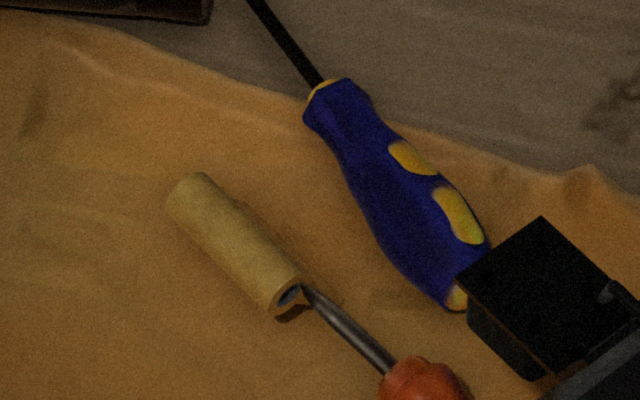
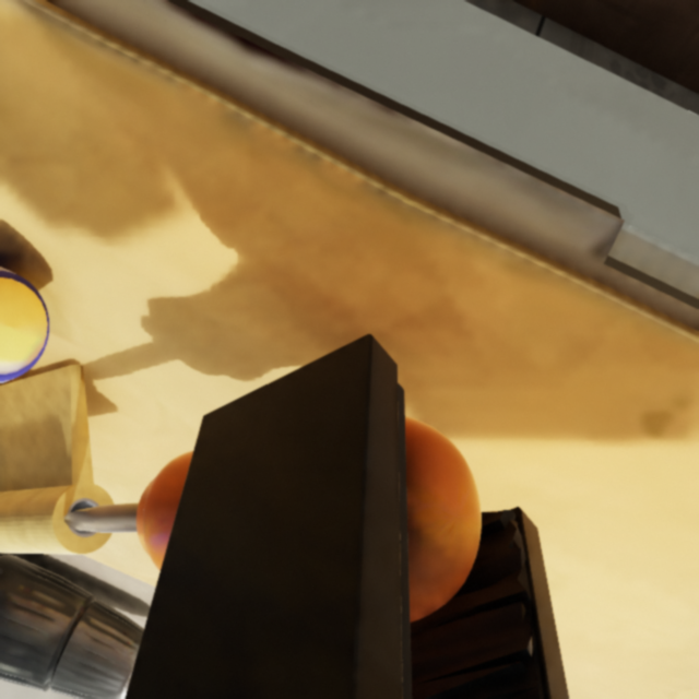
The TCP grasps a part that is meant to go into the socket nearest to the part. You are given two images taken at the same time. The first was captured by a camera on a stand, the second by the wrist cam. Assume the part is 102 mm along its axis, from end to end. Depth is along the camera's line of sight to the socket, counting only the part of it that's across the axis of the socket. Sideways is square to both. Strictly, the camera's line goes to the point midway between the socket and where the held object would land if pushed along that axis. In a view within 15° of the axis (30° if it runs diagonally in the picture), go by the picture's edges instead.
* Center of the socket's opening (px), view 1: (288, 295)
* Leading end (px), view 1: (300, 282)
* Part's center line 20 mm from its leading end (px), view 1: (348, 329)
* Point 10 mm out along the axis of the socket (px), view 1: (312, 318)
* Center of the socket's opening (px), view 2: (85, 518)
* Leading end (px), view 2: (65, 519)
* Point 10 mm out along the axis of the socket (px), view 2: (109, 517)
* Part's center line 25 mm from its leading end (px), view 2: (129, 518)
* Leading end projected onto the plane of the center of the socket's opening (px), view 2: (64, 519)
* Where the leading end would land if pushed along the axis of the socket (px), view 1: (300, 281)

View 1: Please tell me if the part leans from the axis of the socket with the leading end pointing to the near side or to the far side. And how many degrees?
0.8° to the far side

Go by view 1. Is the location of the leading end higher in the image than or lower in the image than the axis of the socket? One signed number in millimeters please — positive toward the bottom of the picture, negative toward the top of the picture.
-4.8

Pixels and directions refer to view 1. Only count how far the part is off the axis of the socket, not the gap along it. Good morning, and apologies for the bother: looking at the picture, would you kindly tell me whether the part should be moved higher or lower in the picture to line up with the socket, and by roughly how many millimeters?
Lower, by 4.8 mm
